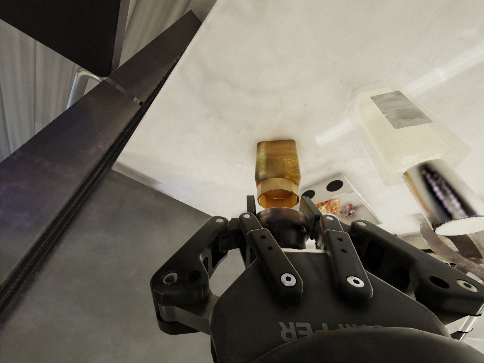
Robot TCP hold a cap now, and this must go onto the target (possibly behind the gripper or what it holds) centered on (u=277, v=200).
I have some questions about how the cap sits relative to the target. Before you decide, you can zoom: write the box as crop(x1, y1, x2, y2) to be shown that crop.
crop(230, 170, 330, 270)
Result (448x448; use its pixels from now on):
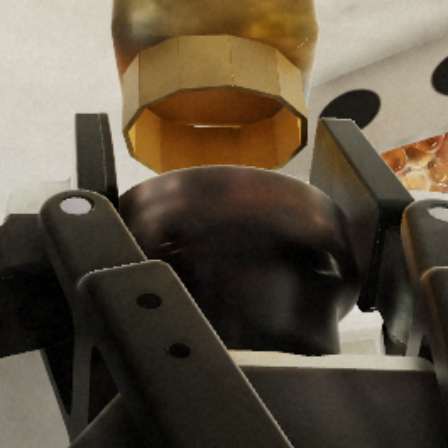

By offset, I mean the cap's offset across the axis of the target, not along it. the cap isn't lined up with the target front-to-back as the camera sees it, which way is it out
forward, toward the camera

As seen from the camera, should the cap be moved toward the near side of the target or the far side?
far

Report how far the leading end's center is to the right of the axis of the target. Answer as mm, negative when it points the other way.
0.1

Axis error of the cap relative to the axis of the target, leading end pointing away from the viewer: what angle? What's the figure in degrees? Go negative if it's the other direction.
7.9

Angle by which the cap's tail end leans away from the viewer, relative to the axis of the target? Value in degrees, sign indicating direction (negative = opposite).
-7.9
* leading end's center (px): (220, 228)
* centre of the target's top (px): (214, 138)
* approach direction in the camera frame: [0.07, -0.79, 0.61]
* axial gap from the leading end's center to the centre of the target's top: 22.0 mm
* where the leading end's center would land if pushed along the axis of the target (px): (214, 130)
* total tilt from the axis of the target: 7.9°
